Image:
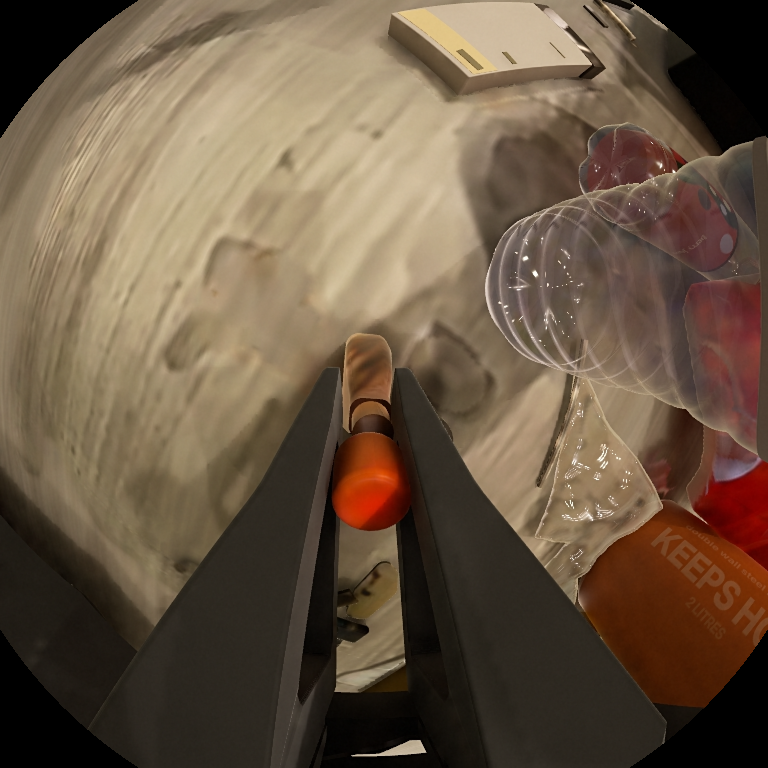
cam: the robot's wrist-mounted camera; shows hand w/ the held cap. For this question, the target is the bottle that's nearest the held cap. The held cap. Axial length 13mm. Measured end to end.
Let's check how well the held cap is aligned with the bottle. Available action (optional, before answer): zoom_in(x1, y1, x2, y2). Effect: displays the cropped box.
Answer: zoom_in(300, 370, 450, 520)
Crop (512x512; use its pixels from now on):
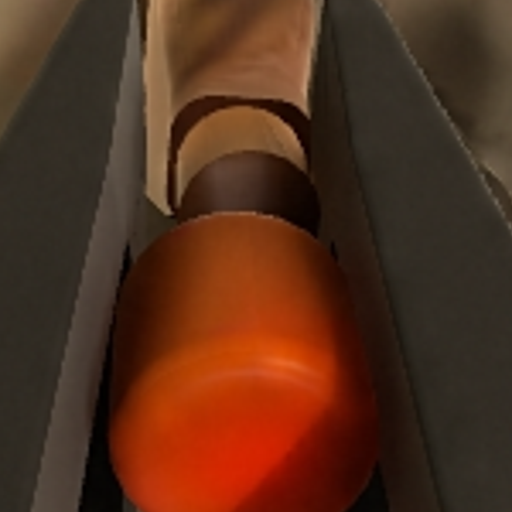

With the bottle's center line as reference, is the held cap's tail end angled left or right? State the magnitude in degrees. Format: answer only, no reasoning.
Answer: Left, 1°

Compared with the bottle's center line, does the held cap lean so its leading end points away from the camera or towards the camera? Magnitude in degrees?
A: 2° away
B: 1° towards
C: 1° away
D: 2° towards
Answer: D

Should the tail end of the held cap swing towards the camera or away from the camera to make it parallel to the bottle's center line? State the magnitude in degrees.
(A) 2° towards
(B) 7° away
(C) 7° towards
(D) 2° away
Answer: A
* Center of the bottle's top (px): (249, 217)
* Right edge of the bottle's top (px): (321, 207)
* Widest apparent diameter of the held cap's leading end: 234 px
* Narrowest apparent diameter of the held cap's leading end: 200 px
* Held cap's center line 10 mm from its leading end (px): (242, 417)
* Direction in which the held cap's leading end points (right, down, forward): [-0.08, -0.28, 0.96]
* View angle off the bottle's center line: 23°
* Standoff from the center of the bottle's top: 12.4 mm
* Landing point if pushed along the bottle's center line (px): (224, 218)
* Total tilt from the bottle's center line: 3°
